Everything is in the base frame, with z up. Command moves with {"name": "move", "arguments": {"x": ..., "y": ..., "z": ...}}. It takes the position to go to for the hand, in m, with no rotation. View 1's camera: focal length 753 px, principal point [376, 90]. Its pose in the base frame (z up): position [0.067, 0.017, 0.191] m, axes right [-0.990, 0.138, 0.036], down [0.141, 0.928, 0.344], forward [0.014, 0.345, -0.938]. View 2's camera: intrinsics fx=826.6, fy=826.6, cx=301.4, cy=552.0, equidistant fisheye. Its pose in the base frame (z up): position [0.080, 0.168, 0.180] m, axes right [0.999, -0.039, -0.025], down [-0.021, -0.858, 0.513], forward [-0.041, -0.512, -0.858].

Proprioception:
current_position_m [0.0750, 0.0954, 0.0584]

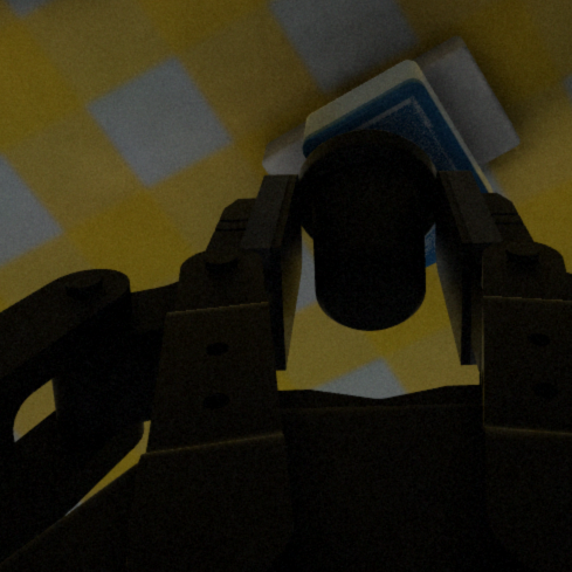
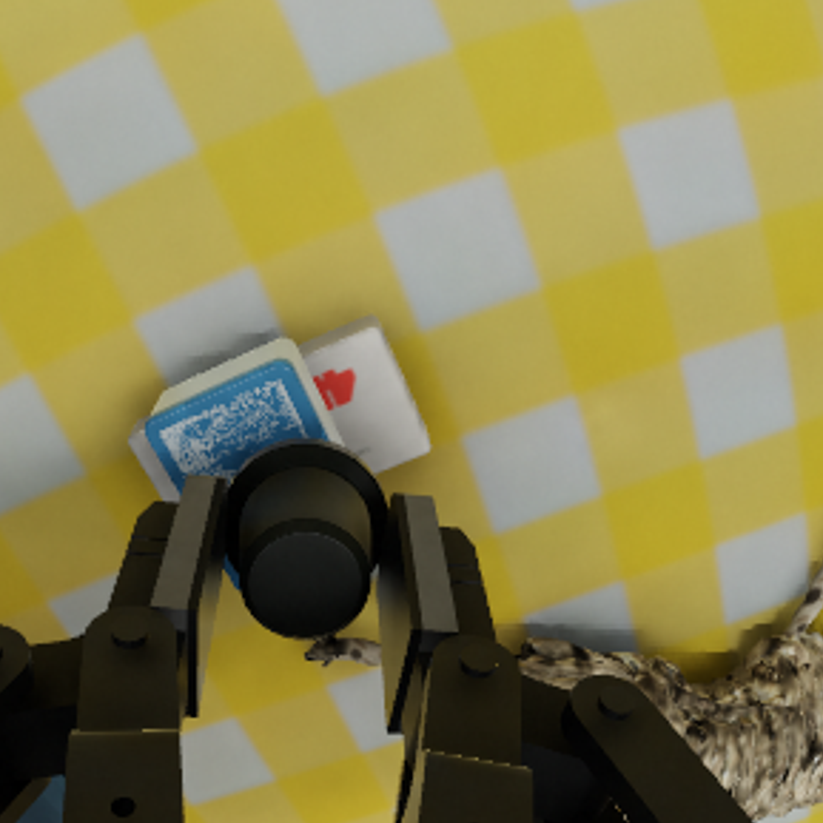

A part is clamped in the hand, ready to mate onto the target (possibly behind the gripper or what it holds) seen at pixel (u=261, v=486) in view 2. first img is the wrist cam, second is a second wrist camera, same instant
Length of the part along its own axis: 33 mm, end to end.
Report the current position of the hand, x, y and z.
[0.0750, 0.0954, 0.0584]
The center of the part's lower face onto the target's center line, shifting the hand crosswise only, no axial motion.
{"name": "move", "arguments": {"x": 0.0669, "y": 0.0995, "z": 0.0584}}
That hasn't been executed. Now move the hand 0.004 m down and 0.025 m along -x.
{"name": "move", "arguments": {"x": 0.0500, "y": 0.0954, "z": 0.0544}}
